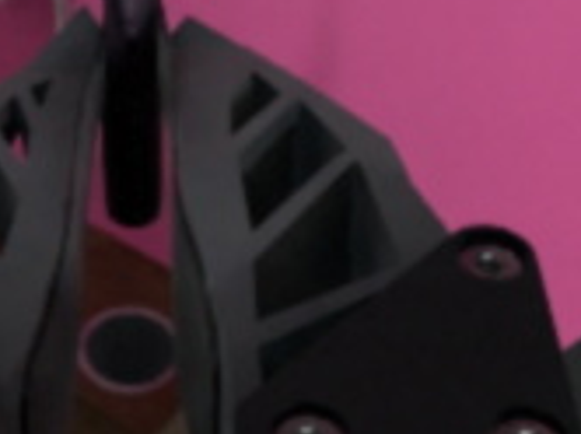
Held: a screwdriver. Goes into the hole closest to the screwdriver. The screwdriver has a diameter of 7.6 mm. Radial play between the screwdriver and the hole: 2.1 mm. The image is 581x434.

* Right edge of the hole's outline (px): (176, 349)
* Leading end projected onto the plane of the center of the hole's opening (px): (135, 339)
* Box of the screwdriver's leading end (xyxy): [105, 193, 163, 231]
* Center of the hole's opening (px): (130, 348)
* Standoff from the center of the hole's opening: 23.2 mm
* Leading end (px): (134, 212)
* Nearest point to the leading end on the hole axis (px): (129, 221)
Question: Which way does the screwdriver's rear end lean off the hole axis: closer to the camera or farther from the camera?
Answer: Farther
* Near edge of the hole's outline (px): (130, 385)
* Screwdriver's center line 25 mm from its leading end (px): (129, 43)
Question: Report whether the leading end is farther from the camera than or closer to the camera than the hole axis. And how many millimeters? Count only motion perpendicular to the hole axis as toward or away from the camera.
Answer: Farther, 1.6 mm
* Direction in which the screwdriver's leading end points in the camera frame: [0.05, 0.85, 0.52]
